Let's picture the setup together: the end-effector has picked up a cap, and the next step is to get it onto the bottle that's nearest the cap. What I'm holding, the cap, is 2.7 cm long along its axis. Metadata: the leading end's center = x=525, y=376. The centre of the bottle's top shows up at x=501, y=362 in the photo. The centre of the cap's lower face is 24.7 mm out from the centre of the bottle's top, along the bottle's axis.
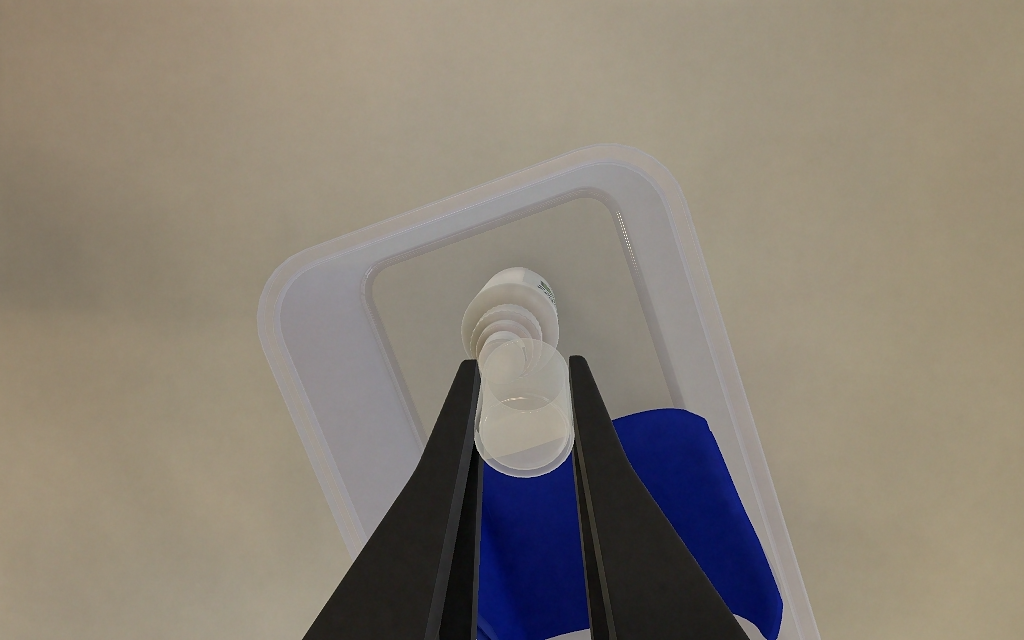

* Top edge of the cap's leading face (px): x=525, y=337
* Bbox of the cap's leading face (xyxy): [482, 337, 568, 413]
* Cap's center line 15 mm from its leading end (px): x=524, y=408
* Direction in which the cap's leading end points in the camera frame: [0.03, -0.40, 0.92]
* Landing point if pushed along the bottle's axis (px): x=527, y=354
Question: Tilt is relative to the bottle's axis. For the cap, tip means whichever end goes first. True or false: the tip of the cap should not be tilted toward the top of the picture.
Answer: True
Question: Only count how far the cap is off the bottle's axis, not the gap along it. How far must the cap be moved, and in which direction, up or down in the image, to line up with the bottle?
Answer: 2.5 mm down
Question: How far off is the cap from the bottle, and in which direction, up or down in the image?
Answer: 2.5 mm up
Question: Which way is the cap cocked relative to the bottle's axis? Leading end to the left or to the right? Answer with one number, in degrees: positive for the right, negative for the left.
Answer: -1
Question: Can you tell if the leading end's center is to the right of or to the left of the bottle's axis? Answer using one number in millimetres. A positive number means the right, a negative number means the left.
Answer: 7.7
